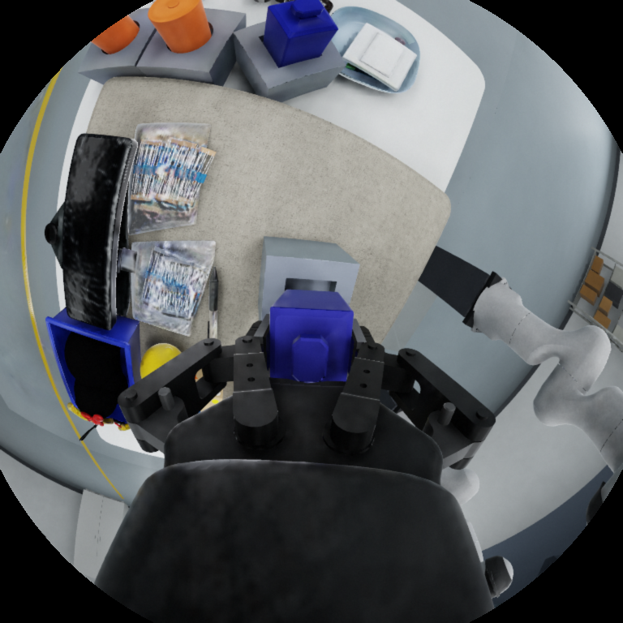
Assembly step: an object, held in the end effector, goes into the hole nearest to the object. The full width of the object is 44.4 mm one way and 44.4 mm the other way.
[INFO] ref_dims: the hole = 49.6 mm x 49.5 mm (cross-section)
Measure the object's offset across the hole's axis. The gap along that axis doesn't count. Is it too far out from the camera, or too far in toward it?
Too far in toward the camera, 5.2 mm.
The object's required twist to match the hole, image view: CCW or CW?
CW
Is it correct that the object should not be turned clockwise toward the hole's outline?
No
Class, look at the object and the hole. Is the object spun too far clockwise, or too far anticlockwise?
anticlockwise
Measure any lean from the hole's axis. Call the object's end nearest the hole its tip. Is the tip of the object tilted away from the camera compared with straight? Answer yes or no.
yes
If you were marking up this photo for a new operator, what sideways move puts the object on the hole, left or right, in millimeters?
Right, 2.4 mm
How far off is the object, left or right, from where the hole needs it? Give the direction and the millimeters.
2.4 mm left
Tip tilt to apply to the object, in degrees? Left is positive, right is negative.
+5°
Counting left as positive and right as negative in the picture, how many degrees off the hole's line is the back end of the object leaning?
5°
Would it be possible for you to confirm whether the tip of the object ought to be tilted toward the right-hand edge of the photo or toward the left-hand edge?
It ought to be tilted toward the left-hand edge.
